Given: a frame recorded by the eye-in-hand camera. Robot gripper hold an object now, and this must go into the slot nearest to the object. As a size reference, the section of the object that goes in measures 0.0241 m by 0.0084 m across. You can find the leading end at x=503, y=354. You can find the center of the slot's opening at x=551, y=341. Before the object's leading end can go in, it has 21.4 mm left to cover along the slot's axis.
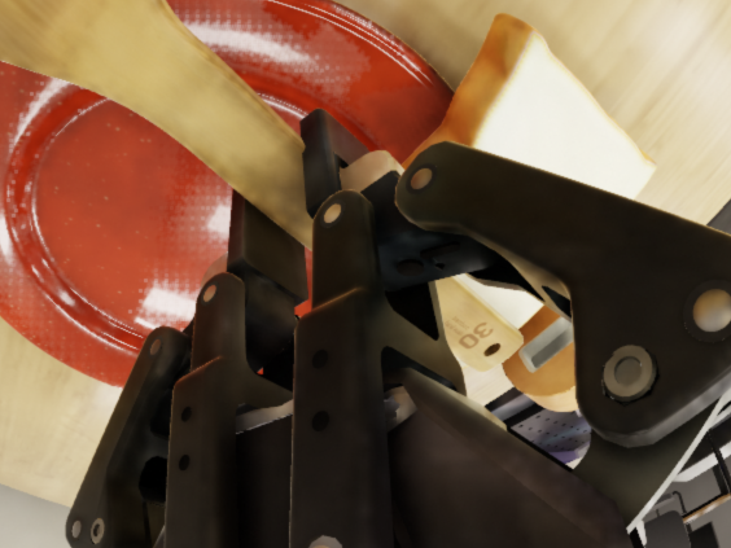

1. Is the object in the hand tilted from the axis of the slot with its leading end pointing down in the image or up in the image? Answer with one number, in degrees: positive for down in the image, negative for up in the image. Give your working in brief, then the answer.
Leading end at x=503, y=354
50 mm back along its center line: x=451, y=311
If it were straight, that would be at x=450, y=309
The difference has a component of 2.4 px down in the image
At about 2.26 px/mm, that's 2.4 / 2.26 = 1.1 mm
Its tail end leans asin(1.1 / 50) = 1° that way, so its leading end points up in the image
Answer: -1

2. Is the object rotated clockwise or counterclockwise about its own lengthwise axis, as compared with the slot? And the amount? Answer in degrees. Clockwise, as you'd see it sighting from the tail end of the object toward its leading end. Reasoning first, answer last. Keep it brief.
Across its leading end, its midline runs from x=489, y=364 to x=517, y=343
Matched to the slot, that would run from x=489, y=364 to x=517, y=343
So it's rolled about 0°
Answer: 0 degrees

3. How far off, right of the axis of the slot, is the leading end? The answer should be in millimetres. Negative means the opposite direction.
-18.5

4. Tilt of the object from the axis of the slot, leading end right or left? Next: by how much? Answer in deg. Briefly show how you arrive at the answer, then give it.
Leading end at x=503, y=354
50 mm back along its center line: x=451, y=311
If it were straight, that would be at x=450, y=309
The difference has a component of 1.0 px right
At about 2.67 px/mm, that's 1.0 / 2.67 = 0.4 mm
Its tail end leans asin(0.4 / 50) = 0° that way
Answer: 0 degrees

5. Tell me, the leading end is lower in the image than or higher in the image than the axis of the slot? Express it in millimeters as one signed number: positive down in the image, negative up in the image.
+4.9
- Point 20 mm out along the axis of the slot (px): x=537, y=326
